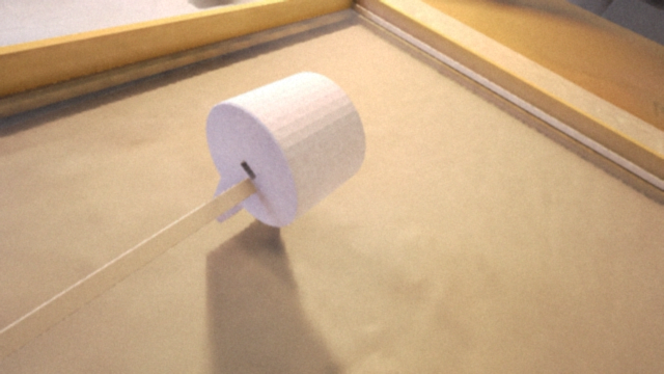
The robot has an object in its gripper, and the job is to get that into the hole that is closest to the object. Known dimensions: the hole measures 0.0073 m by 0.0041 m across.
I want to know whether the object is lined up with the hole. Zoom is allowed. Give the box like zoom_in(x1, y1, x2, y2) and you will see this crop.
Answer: zoom_in(150, 120, 280, 250)
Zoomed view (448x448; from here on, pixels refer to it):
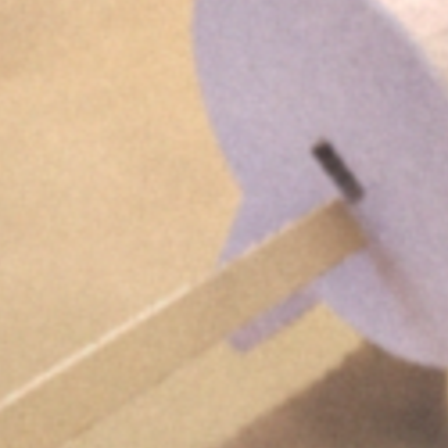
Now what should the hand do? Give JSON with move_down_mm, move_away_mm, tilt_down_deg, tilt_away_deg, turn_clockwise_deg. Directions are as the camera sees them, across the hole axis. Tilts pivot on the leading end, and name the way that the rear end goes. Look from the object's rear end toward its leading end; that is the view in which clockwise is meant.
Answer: {"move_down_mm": -4.8, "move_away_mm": -2.7, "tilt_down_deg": -3, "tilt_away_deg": -6, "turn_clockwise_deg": -10}
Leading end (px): (349, 221)
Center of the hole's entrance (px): (338, 171)
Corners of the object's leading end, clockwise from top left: (328, 199), (337, 193), (371, 242), (361, 247)
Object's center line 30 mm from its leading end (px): (76, 402)
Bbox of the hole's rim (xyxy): [310, 133, 366, 208]
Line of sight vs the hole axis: 63°
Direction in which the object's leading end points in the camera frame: [0.66, -0.53, 0.53]
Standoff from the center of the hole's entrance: 0.5 mm
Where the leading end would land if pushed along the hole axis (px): (353, 218)
